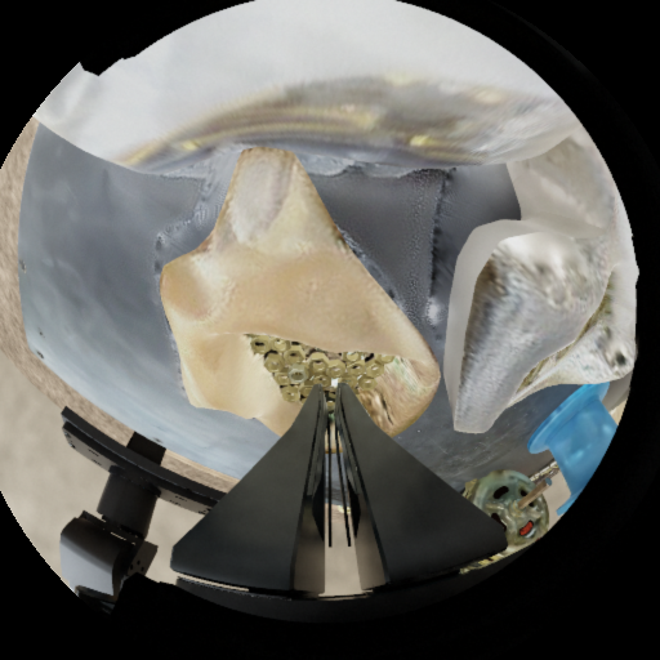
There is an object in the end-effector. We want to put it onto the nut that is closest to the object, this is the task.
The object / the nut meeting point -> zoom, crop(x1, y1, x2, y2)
crop(250, 320, 380, 450)
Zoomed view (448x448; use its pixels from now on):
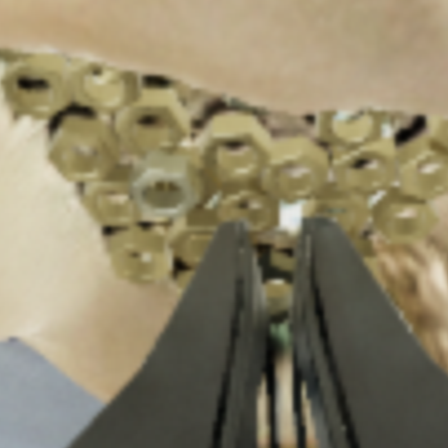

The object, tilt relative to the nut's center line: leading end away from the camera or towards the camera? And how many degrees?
away, 18°

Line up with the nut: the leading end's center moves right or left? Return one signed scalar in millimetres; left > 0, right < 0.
2.7
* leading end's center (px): (273, 280)
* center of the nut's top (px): (250, 215)
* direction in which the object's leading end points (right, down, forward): [-0.03, -0.28, 0.96]
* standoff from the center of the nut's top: 10.9 mm
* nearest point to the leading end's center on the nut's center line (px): (251, 279)
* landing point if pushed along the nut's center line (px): (270, 216)
